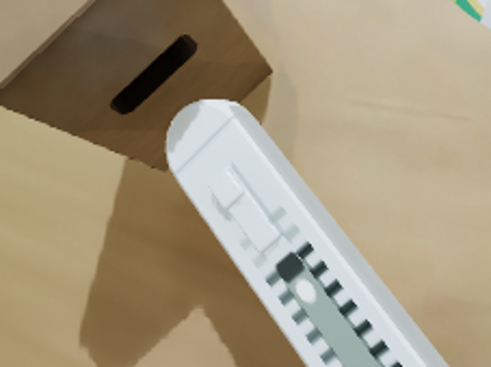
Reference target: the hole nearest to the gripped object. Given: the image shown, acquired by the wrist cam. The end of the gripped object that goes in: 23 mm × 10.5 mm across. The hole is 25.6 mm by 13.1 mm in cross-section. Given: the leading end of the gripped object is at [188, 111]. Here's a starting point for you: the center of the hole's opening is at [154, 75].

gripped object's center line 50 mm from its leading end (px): [313, 283]
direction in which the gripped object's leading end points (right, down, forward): [-0.57, -0.73, 0.37]
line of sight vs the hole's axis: 65 degrees
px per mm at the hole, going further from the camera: 1.7
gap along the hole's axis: 11 mm
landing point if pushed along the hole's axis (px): [161, 81]
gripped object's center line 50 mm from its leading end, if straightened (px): [328, 271]
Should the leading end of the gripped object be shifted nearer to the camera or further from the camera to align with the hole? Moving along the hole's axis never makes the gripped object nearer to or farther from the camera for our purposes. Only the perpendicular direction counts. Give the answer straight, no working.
nearer
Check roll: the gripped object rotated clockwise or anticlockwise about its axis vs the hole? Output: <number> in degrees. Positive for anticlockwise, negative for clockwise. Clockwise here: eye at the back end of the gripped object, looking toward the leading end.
18
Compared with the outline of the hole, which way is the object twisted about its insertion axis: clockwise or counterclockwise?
It's twisted counterclockwise.
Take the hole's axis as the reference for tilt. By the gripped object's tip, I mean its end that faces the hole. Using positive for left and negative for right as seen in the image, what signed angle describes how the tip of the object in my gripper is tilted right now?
-5°
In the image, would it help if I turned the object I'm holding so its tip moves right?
No
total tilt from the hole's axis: 5 degrees
